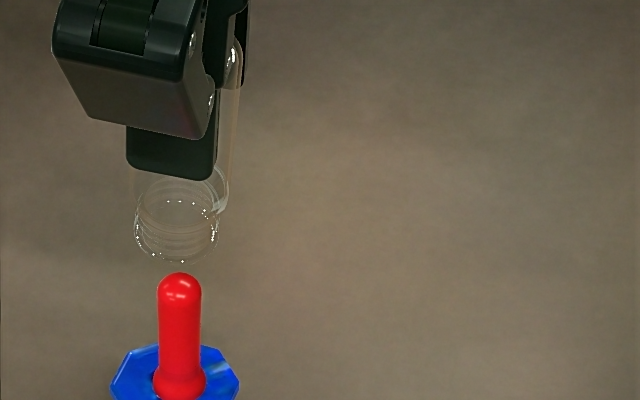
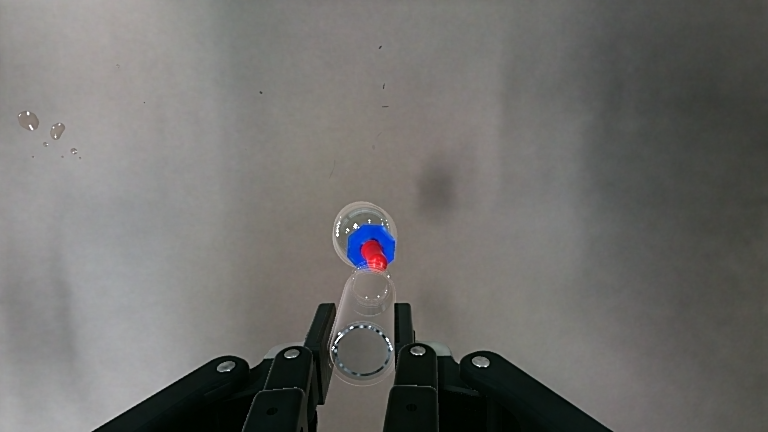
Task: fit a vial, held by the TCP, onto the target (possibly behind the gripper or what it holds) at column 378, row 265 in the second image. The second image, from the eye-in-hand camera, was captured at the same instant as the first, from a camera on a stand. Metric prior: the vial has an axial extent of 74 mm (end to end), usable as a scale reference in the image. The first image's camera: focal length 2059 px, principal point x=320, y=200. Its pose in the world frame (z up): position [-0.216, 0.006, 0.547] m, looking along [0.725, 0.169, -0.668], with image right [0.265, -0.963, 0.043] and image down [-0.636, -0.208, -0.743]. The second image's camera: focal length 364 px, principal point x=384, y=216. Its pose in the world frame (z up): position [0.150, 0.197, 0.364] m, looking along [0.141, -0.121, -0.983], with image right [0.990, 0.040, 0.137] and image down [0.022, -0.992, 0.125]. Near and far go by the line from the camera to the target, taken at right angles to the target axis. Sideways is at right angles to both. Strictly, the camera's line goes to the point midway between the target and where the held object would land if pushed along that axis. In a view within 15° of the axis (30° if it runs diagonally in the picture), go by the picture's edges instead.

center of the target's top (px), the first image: x=179, y=279
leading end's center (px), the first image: x=176, y=234
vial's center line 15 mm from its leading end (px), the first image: x=178, y=199
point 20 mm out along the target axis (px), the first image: x=178, y=227
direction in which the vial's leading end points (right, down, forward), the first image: [-0.10, 0.62, 0.78]
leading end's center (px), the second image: x=371, y=279
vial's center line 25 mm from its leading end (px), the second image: x=368, y=298
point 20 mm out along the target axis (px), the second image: x=383, y=274
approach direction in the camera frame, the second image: [-0.14, -0.13, 0.98]
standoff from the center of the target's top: 24.6 mm
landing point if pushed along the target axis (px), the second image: x=367, y=267
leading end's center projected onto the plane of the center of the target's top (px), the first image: x=176, y=298

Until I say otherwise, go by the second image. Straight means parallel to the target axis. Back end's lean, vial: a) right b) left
b

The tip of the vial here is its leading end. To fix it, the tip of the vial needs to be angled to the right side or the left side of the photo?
It needs to be angled to the left side.

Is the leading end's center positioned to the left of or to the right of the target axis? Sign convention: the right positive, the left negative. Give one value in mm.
-7.3

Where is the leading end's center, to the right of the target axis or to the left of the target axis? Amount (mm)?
7.3 mm left

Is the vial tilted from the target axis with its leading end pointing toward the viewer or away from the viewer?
toward

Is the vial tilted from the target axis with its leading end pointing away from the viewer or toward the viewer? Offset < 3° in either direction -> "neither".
neither

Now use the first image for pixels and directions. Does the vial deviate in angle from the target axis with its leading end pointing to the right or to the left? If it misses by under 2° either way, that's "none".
left

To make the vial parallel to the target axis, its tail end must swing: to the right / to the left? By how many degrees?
2.6° left
